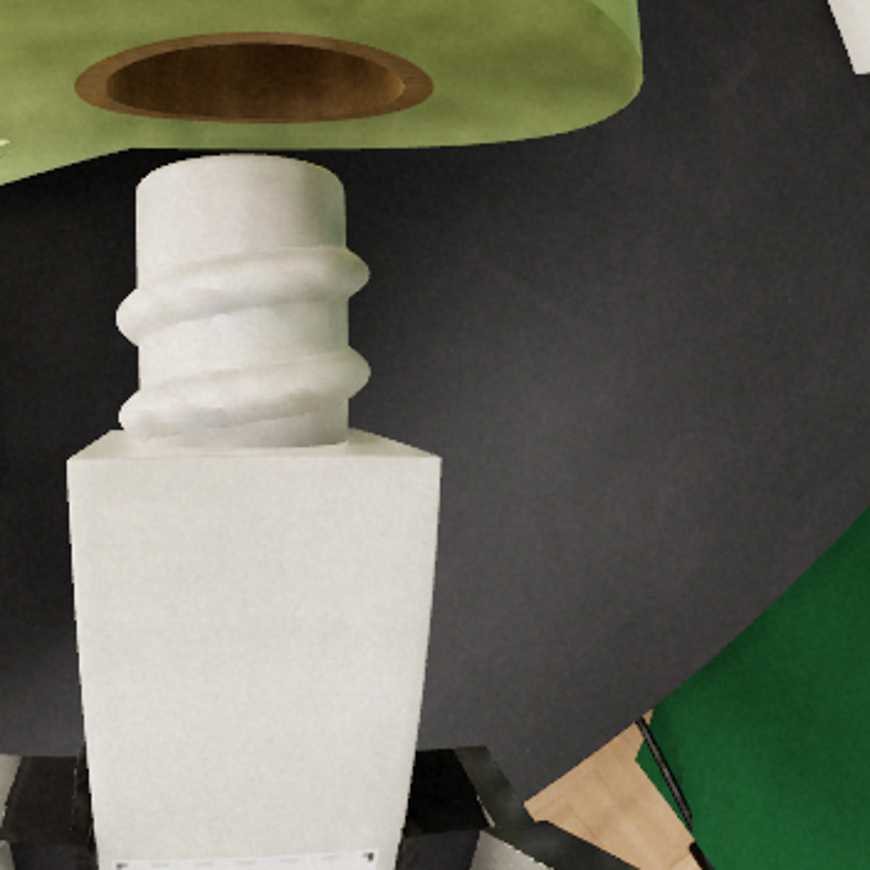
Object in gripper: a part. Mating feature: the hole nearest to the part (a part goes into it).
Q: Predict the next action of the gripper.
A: Tilt the part's rear end 8.3° away from the camera, pivoting on its leading end. Then slide it straight in.
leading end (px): (240,181)
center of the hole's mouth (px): (254,88)
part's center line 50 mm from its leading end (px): (243,667)
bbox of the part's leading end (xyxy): [136, 150, 343, 205]
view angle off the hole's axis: 74.6°
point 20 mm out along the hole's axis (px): (256,281)
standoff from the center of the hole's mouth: 9.9 mm
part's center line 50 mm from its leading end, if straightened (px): (239,638)
